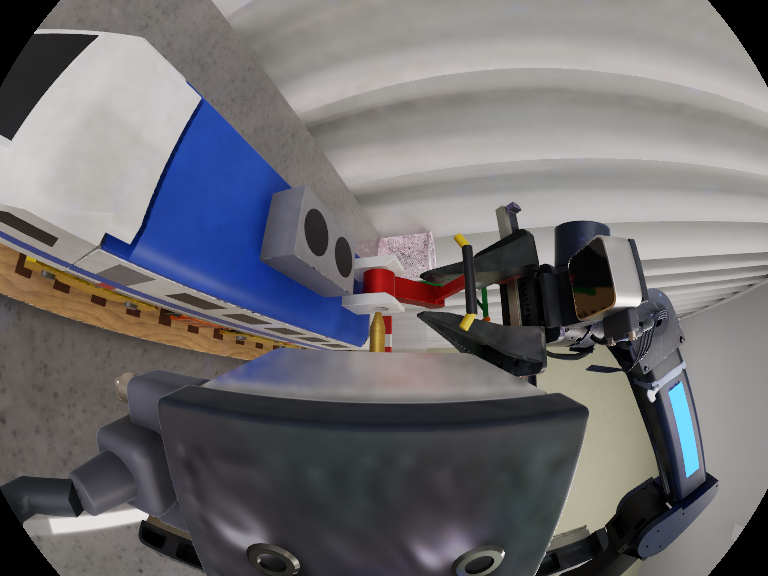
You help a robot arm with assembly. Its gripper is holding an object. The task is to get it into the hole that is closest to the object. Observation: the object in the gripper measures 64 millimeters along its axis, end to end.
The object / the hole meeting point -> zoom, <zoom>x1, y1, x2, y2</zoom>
<zoom>320, 260, 420, 360</zoom>
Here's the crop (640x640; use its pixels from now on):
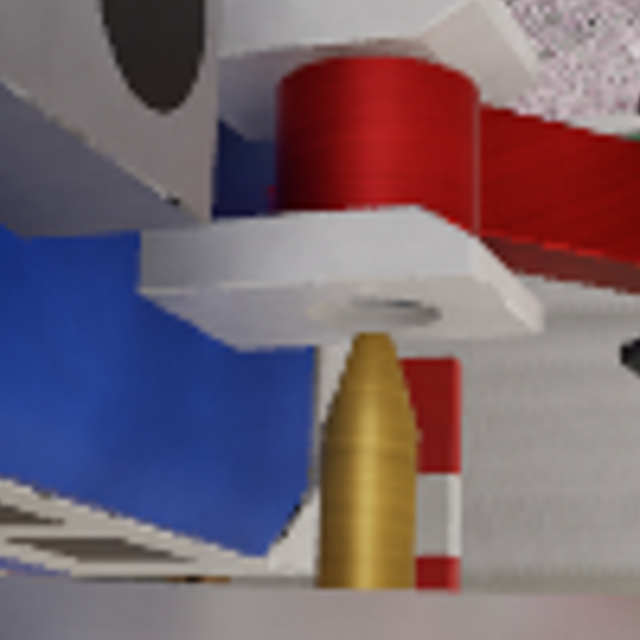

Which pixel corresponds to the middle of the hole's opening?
(374, 311)

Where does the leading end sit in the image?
(373, 336)

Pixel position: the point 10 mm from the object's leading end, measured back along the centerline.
(369, 456)

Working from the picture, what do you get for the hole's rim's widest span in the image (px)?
118 px

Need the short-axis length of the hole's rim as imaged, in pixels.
27 px

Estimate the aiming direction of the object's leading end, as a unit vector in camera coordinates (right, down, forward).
[0.03, -0.96, 0.27]

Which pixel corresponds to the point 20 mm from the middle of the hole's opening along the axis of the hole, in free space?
(364, 545)

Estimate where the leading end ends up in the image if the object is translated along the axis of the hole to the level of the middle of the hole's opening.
(374, 301)

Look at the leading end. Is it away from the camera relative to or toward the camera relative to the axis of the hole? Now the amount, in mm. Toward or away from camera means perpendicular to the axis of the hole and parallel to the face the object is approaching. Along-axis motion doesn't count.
Unclear from this view: probably between 11 mm toward and 0 mm. I'd look again from closer, or from another side.
